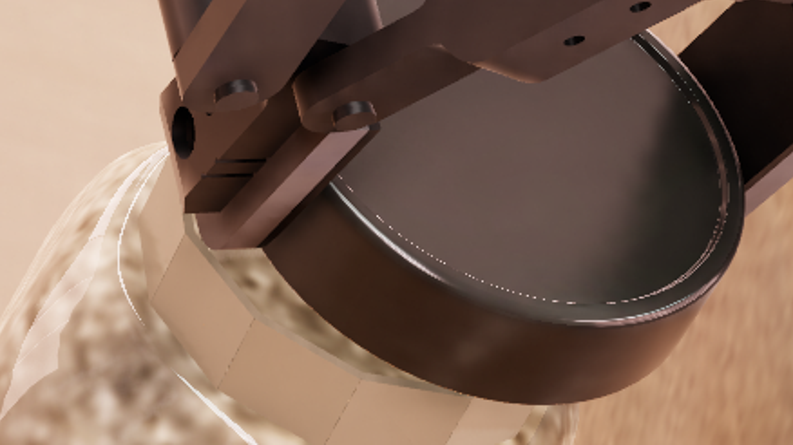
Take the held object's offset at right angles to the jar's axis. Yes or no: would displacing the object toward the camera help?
Yes
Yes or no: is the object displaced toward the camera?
No
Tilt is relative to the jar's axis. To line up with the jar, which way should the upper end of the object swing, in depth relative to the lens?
Away from the lens
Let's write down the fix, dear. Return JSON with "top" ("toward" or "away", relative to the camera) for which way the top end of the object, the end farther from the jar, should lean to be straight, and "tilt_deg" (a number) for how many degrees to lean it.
{"top": "away", "tilt_deg": 4}
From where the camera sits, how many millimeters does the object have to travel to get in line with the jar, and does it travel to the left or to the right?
8 mm, to the left
